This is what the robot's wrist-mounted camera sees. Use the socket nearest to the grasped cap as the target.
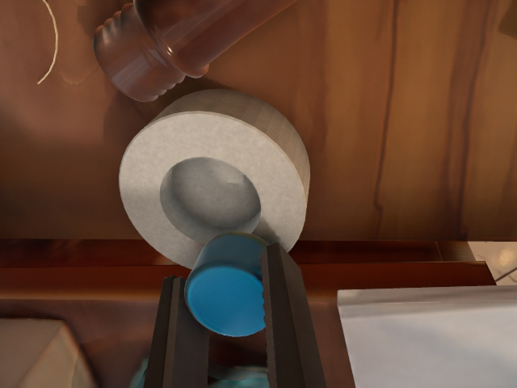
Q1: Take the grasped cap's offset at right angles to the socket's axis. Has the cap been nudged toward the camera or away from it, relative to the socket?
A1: Away from it
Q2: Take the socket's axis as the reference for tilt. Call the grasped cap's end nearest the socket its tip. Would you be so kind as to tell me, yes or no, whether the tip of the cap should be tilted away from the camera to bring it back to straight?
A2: No
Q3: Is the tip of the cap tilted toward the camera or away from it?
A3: away
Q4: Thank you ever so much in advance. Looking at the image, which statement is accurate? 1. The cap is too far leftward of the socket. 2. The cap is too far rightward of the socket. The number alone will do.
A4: 2
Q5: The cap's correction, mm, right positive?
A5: -19.3 mm
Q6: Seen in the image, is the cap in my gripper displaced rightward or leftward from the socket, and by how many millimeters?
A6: Rightward, 19.3 mm
